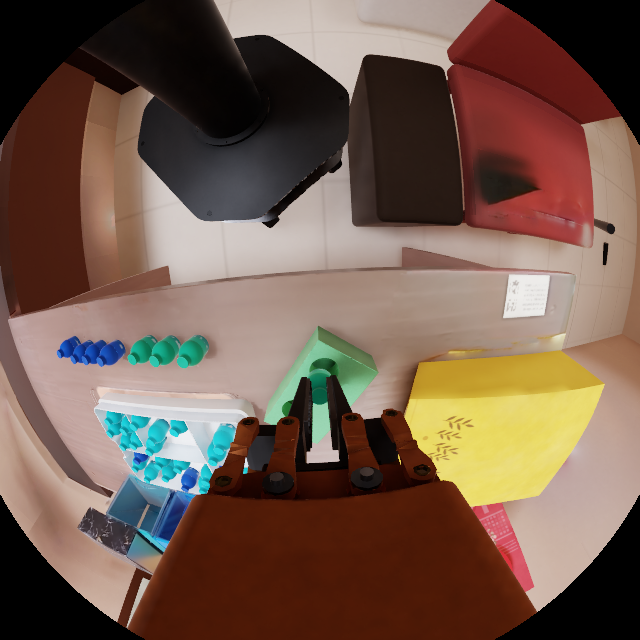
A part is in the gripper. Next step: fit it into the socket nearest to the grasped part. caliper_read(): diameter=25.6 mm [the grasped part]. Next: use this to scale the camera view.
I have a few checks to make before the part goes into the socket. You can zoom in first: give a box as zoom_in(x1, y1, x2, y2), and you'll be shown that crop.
zoom_in(260, 330, 370, 440)
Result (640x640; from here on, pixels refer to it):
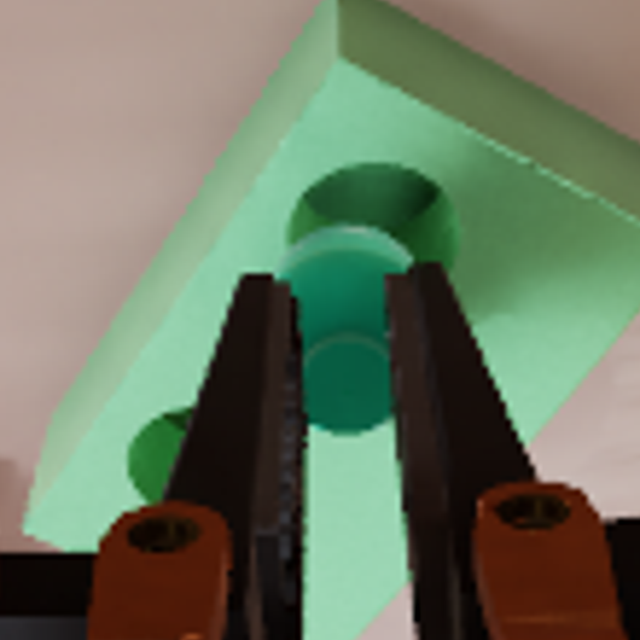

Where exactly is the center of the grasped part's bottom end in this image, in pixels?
[346, 297]

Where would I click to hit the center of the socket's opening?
[373, 238]

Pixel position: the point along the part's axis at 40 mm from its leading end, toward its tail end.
[348, 388]

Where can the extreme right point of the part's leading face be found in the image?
[424, 295]

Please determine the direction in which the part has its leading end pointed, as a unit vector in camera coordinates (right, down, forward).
[-0.01, -0.05, 1.00]

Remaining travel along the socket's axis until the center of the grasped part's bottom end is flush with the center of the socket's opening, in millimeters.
4.3 mm

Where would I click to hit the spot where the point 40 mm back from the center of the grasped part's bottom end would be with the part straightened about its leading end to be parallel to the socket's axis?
[349, 466]

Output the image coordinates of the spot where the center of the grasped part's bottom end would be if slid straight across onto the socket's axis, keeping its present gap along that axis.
[374, 253]

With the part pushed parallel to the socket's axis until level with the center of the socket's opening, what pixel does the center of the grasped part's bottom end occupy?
[346, 282]

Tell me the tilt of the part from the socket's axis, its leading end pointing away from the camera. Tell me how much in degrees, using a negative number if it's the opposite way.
16.9

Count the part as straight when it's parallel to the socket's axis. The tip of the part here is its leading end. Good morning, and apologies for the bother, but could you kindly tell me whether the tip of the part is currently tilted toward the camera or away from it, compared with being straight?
Away

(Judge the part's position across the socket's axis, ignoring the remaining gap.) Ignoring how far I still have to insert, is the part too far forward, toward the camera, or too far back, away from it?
It's too far back.
